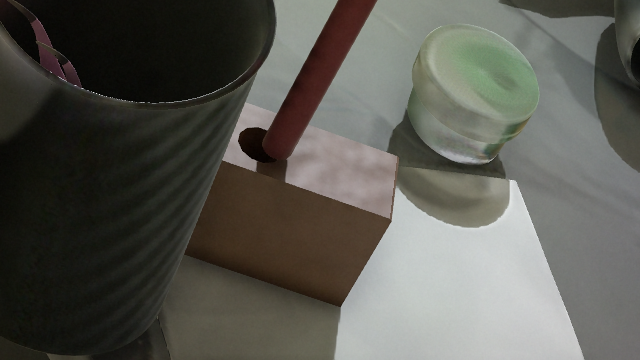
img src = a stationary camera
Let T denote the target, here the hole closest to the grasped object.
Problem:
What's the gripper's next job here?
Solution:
Move the grasped object 4.3 mm left. Then guide it straight in.
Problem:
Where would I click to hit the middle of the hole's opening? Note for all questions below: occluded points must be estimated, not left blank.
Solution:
(260, 144)
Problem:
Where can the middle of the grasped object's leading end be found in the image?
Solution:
(275, 150)
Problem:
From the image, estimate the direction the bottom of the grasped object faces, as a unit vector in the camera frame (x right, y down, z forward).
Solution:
[-0.37, 0.63, 0.68]
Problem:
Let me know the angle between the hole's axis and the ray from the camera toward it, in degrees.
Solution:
47
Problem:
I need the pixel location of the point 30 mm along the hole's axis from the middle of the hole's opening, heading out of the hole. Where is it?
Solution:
(298, 69)
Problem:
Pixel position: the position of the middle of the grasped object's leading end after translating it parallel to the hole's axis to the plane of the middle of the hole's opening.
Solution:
(274, 152)
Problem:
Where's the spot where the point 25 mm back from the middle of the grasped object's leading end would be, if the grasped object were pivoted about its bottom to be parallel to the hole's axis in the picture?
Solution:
(307, 88)
